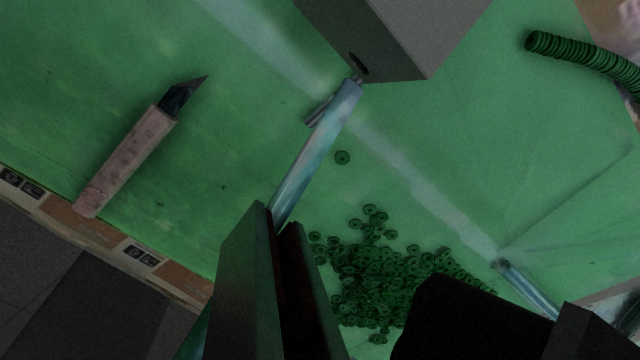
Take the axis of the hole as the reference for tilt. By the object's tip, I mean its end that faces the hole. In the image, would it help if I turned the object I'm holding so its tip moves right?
Yes

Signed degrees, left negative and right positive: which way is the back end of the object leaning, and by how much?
+8°

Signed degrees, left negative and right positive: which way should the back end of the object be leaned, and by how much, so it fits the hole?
-8°

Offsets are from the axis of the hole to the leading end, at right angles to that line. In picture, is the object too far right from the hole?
Yes

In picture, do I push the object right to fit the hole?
No

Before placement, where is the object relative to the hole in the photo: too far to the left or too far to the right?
It's too far to the right.
